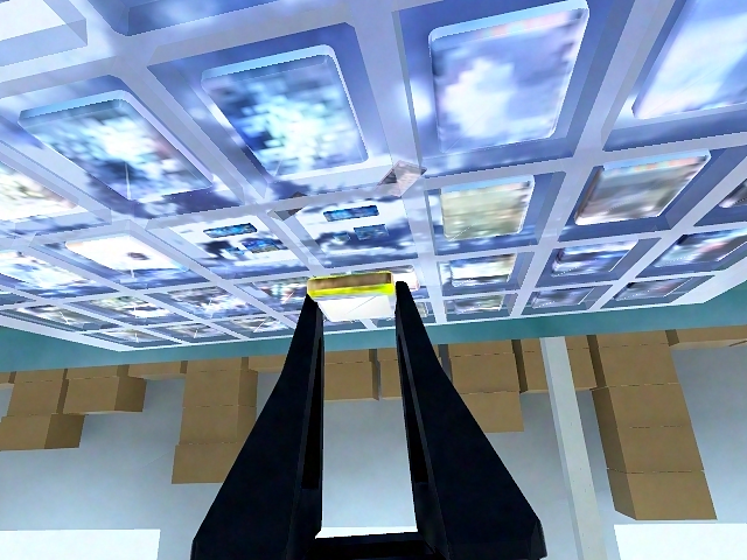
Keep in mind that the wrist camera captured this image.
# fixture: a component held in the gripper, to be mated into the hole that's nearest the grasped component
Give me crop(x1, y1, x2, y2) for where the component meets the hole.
crop(180, 150, 470, 440)
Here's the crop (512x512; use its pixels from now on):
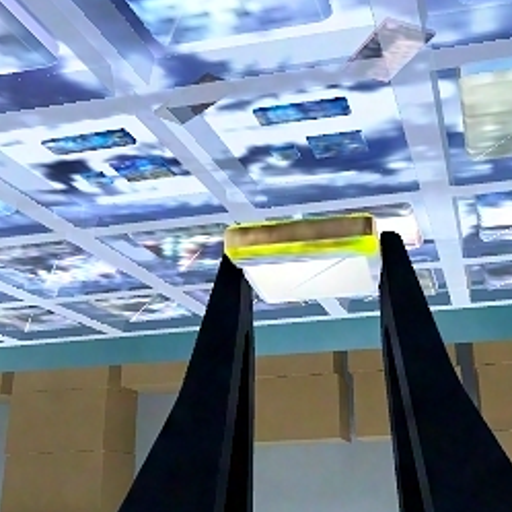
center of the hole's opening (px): (310, 154)
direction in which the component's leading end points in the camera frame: [-0.05, -0.93, 0.37]
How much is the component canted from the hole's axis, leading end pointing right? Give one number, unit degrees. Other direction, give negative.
-1
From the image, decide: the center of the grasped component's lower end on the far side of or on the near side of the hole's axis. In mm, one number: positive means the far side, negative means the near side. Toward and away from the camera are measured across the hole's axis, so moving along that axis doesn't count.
8.4
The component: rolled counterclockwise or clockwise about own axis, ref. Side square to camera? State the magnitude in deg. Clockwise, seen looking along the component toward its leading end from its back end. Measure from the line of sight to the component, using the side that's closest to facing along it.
counterclockwise, 8°
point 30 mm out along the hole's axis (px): (314, 312)
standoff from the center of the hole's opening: 15.8 mm
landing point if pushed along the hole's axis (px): (310, 173)
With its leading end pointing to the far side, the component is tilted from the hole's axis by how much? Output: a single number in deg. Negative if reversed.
2
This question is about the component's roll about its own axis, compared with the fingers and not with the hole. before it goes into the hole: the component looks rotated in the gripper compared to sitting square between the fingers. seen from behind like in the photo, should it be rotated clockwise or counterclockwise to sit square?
clockwise
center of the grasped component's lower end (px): (312, 249)
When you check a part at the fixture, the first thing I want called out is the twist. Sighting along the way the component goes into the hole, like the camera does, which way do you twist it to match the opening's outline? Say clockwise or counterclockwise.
counterclockwise
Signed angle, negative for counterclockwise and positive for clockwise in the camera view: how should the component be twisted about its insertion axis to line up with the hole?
-5°
